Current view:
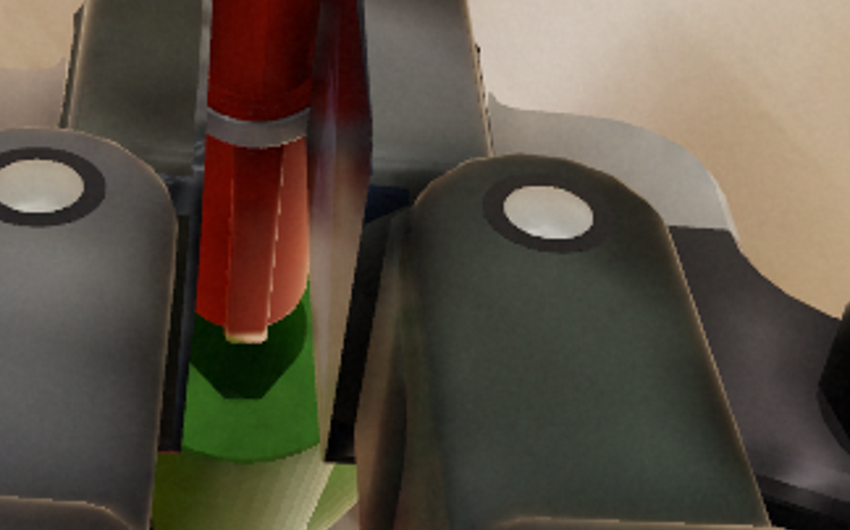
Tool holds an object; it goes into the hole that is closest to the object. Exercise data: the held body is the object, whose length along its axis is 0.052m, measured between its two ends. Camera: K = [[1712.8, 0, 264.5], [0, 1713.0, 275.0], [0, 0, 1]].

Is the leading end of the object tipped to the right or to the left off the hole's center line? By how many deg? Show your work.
Leading end at (242, 280)
30 mm back along its center line: (255, 90)
If it were straight, that would be at (290, 90)
The difference has a component of 33.8 px to the left
At about 13.9 px/mm, that's 33.8 / 13.9 = 2.4 mm
Its rear end leans asin(2.4 / 30) = 5° that way, so its leading end points to the right
Answer: Right, 5°

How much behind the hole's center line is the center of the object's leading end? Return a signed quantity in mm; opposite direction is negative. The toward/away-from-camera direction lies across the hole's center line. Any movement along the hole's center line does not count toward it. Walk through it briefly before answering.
Leading end at (242, 280), hole at (239, 328)
Gap along the axis ≈ 18.5 mm
Pushed straight in, it lands at (221, 368)
Its miss has a component of 42.6 px toward the viewer
Scale that way ≈ 9.24 px/mm
Offset = 42.6 / 9.24 = 4.6 mm
Answer: -4.6

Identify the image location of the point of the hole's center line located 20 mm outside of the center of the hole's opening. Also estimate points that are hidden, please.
(265, 230)

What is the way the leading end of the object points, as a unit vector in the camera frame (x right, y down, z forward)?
[-0.04, 0.46, 0.89]
